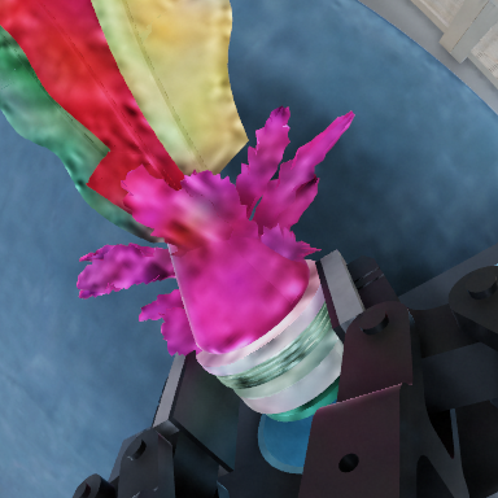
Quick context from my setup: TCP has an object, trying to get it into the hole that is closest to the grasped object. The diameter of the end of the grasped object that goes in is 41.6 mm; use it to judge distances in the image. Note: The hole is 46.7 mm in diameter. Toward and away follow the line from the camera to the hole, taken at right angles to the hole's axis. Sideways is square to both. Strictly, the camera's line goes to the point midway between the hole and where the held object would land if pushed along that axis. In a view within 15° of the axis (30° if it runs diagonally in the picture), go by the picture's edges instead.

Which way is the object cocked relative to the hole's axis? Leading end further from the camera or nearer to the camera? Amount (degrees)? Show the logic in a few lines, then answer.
Leading end at (308, 375)
50 mm back along its center line: (204, 242)
If it were straight, that would be at (205, 240)
The difference has a component of 0.6 px nearer to the camera
At about 0.62 px/mm, that's 0.6 / 0.62 = 1.0 mm
Its rear end leans asin(1.0 / 50) = 1° that way, so its leading end points further from the camera
Answer: 1° further
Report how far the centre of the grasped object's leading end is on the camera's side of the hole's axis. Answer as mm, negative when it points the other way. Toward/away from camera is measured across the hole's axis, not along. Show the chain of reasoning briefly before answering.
Leading end at (308, 375), hole at (327, 399)
Gap along the axis ≈ 7.6 mm
Pushed straight in, it lands at (321, 391)
Its miss has a component of 10.2 px further from the camera
Scale that way ≈ 1.95 px/mm
Offset = 10.2 / 1.95 = 5.2 mm
Answer: -5.2
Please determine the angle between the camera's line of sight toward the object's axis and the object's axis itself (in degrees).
56
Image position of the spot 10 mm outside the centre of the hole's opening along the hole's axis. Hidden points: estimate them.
(310, 377)
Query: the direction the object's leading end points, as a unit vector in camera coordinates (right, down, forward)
[0.51, 0.72, 0.47]
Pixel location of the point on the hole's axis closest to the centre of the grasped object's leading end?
(314, 383)
